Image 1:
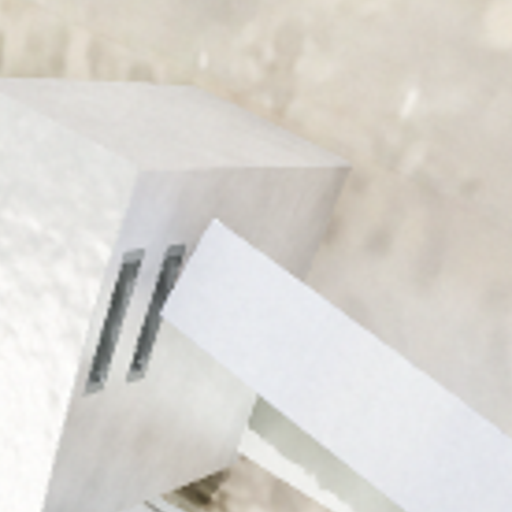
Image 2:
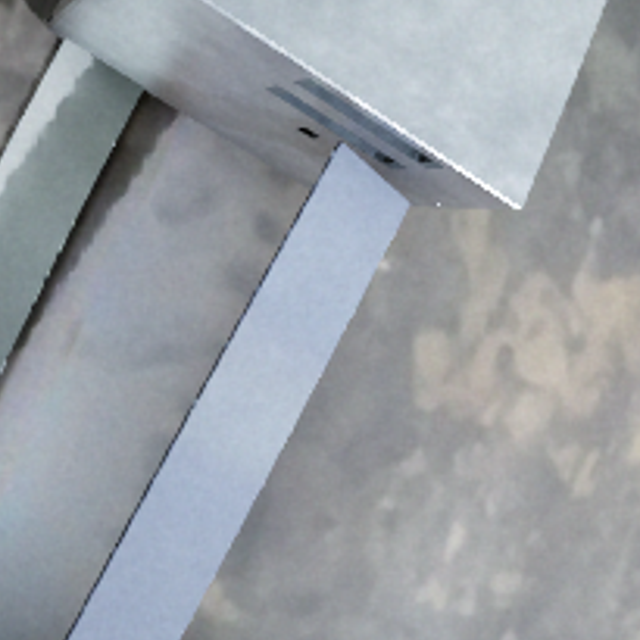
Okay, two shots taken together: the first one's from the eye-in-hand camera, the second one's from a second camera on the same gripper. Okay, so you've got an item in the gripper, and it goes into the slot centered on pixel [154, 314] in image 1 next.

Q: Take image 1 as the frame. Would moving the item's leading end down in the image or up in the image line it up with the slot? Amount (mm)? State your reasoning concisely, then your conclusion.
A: Leading end at (187, 267), slot at (154, 314)
Gap along the axis ≈ 2.7 mm
Pushed straight in, it lands at (176, 261)
Its miss has a component of 56.8 px up in the image
Scale that way ≈ 5.61 px/mm
Offset = 56.8 / 5.61 = 10.1 mm
So: 10.1 mm down
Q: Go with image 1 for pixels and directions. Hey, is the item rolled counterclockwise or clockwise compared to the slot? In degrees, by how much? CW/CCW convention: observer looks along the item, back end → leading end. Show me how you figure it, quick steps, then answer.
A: Across its leading end, its midline runs from (160, 314) to (214, 220)
Matched to the slot, that would run from (167, 313) to (207, 219)
So it's rolled about 12° clockwise
So: 12 degrees clockwise
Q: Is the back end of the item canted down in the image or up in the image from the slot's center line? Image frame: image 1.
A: down
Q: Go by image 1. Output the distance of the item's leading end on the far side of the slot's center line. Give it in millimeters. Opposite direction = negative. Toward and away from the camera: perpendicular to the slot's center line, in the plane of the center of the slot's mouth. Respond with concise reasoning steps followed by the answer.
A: Image 1: leading end at (187, 267), slot at (154, 314)
Image 2: leading end at (375, 173), slot at (337, 129)
Let g be the gap along the axis, d the offset away from image 1's camera, and s the offset downward in image 1
s ≈ -10.1 mm
In image 1 it looks 0.3 mm out along the axis: 0.85 g + 0.53 d + 0.02 s = 0.3
In image 2 it looks 9.3 mm across the axis (right is positive): -0.74 d - 0.67 s = 9.3
Solving: g = 2.7 mm, d = -3.4 mm
So: -3.4
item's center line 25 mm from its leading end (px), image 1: (285, 342)
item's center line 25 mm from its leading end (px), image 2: (308, 297)
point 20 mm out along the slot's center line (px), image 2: (286, 234)
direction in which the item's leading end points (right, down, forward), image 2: [0.44, -0.82, 0.35]
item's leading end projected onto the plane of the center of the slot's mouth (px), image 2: (381, 160)
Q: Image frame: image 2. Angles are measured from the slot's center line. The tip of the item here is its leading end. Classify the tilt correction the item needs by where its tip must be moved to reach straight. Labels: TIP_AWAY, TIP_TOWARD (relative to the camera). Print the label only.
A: TIP_TOWARD
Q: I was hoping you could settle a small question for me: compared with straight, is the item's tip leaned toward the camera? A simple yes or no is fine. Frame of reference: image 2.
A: No
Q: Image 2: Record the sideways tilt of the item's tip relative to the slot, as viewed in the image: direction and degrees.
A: Right, 3°
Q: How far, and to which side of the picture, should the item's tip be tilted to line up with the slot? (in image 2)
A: 3° to the left
